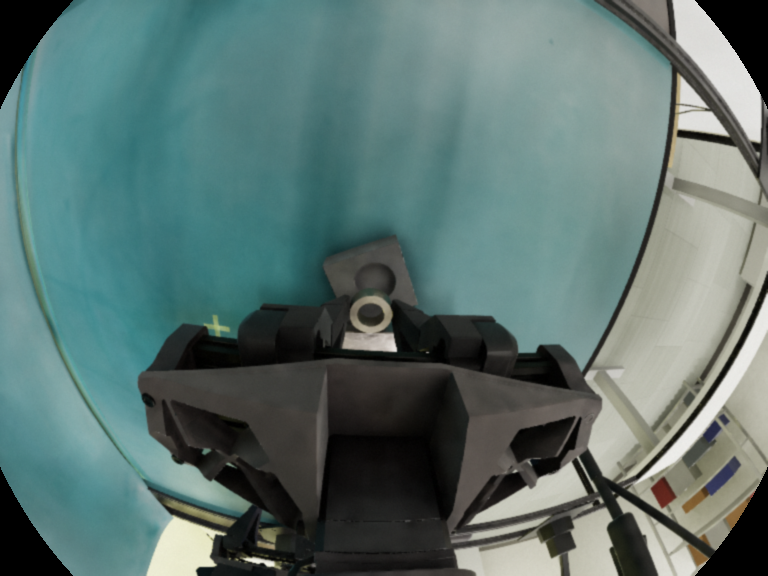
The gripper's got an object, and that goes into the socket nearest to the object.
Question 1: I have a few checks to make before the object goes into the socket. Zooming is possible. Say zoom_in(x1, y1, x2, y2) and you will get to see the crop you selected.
zoom_in(310, 230, 410, 330)
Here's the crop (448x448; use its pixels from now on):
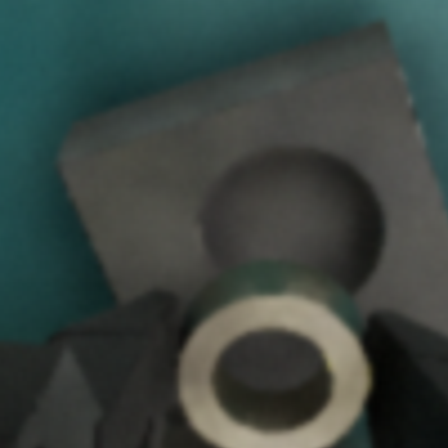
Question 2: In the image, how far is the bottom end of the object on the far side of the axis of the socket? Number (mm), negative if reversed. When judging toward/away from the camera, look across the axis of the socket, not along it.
5.8
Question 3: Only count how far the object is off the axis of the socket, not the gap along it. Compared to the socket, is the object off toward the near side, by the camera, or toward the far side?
Toward the far side, 5.8 mm.
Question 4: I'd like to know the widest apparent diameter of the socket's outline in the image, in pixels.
189 px
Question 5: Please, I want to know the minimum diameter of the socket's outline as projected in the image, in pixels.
171 px
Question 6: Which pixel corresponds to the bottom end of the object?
(272, 342)
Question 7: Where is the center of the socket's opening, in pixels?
(290, 234)
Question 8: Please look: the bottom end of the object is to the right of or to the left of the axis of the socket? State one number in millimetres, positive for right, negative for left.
-2.9
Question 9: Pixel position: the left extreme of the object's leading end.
(180, 344)
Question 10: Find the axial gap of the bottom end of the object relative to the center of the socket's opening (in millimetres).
22.2 mm
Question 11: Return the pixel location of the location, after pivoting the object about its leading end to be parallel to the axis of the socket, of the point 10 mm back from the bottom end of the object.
(273, 380)
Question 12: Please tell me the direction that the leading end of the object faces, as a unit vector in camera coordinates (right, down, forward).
[-0.04, -0.42, 0.90]
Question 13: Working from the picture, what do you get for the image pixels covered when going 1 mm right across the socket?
6.8
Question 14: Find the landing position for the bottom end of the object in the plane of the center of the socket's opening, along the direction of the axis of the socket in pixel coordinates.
(272, 270)
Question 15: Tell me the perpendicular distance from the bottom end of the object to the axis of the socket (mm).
6.5 mm
